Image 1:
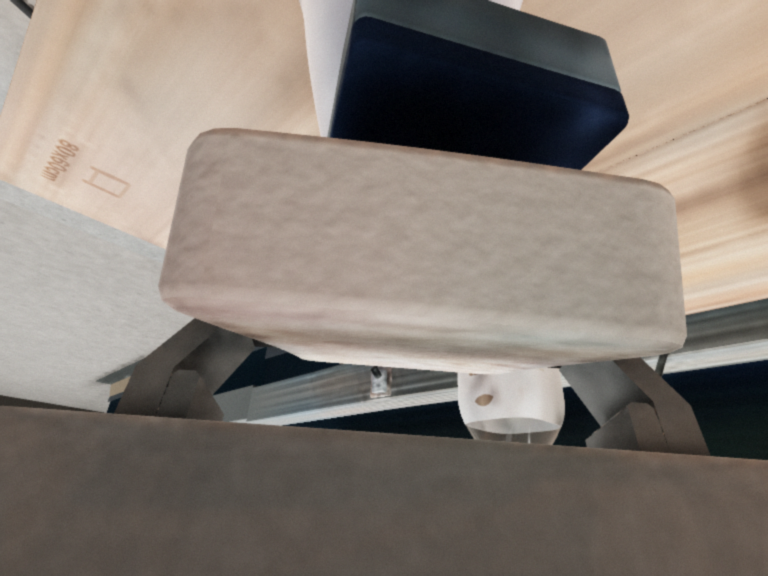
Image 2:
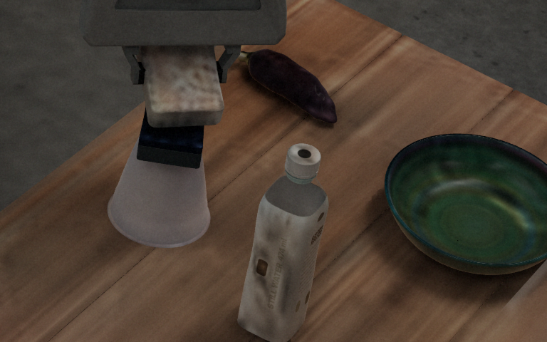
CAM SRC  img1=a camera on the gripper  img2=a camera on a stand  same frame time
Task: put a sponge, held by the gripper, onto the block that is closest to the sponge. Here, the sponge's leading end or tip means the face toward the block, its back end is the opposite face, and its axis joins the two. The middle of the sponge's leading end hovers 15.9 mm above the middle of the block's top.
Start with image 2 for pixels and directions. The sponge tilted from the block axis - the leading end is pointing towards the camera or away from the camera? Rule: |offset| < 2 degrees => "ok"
Away
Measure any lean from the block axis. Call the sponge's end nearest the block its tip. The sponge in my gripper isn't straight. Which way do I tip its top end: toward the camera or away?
Away from the camera.
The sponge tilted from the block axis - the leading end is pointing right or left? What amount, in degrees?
Left, 3 degrees
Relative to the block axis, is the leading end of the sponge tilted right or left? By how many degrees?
Left, 3 degrees
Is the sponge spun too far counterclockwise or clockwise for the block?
Counterclockwise
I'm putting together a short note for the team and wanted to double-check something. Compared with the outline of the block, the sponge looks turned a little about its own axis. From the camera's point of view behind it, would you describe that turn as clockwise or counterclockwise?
Counterclockwise
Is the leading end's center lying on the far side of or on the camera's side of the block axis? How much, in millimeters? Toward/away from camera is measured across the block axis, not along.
Far side, 18 mm
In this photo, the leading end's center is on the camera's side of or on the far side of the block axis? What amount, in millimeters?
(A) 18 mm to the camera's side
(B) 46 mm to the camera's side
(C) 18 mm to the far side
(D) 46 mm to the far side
C
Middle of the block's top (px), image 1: (402, 246)
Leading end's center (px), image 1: (416, 261)
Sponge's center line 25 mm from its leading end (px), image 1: (411, 355)
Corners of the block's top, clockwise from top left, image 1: (344, 31), (637, 119), (424, 329), (288, 308)
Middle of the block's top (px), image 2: (175, 104)
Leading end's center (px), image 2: (177, 80)
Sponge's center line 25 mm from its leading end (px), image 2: (180, 64)
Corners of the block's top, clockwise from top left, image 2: (149, 62), (210, 70), (202, 148), (138, 139)
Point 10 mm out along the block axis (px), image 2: (176, 96)
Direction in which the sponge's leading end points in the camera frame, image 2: [-0.17, 0.59, 0.79]
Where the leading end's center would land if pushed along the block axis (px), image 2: (175, 93)
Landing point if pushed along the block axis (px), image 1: (417, 213)
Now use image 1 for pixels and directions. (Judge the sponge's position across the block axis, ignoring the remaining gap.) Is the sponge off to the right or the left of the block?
It's off to the right.
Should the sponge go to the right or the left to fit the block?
It should go to the left.
